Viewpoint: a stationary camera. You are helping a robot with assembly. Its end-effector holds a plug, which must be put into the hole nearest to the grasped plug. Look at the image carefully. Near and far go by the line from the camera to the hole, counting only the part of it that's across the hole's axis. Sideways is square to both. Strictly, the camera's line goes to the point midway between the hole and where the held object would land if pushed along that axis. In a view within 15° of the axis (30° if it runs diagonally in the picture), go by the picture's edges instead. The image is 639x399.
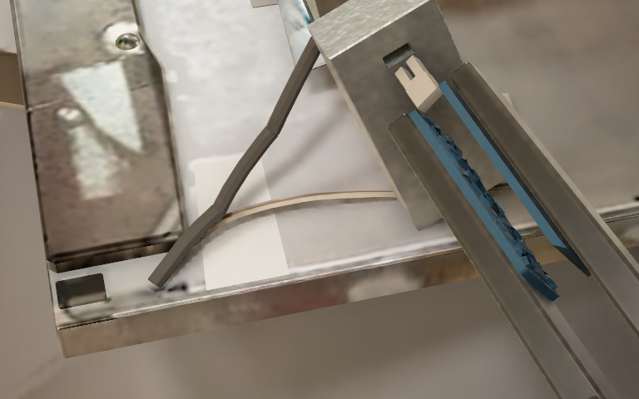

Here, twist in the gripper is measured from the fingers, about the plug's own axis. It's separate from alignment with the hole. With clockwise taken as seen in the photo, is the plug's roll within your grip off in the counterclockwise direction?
Yes
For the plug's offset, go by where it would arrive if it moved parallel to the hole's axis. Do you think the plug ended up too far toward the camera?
No
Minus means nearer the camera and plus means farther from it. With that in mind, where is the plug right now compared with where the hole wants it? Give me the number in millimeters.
+2.6 mm
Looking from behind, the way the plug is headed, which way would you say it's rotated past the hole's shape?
Counterclockwise.
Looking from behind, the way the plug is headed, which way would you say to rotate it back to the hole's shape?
Clockwise.
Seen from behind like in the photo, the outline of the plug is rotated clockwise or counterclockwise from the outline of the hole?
counterclockwise
